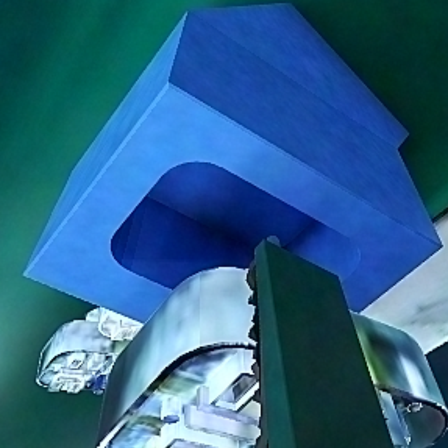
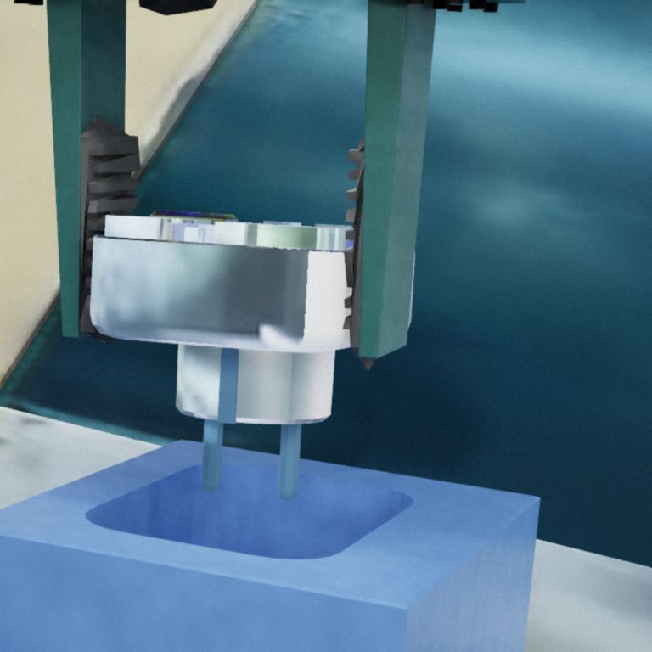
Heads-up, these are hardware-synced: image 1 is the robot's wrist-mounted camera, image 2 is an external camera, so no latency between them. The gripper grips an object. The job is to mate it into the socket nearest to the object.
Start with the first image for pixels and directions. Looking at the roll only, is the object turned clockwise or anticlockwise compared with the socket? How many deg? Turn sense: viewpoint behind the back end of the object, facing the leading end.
2 deg anticlockwise
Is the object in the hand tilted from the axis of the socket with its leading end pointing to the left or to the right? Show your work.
Leading end at (256, 255)
10 mm back along its center line: (259, 278)
If it were straight, that would be at (257, 278)
The difference has a component of 2.4 px to the right
At about 2.95 px/mm, that's 2.4 / 2.95 = 0.8 mm
Its back end leans asin(0.8 / 10) = 5° that way, so its leading end points to the left
Answer: left
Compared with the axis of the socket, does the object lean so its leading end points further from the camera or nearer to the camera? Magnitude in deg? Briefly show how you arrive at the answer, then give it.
If it were straight, the object would be seen about 49° from end-on
It's seen about 49° from end-on
Its back end leans 49 - 49 = 0°
Answer: 0 deg
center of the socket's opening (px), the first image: (237, 254)
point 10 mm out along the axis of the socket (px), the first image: (237, 278)
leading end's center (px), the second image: (248, 496)
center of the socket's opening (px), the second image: (257, 506)
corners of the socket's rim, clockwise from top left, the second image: (62, 521), (208, 458), (428, 494), (318, 566)
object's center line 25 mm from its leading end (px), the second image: (254, 389)
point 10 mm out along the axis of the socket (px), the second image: (261, 464)
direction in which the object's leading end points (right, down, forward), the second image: [-0.06, 1.00, 0.06]
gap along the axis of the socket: 0.9 mm
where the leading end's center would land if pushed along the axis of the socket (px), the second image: (248, 499)
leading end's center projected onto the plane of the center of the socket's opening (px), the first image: (256, 253)
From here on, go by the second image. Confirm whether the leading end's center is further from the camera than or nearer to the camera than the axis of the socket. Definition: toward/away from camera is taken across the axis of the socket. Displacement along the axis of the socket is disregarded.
further
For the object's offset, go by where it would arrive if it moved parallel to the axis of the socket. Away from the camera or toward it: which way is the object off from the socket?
away
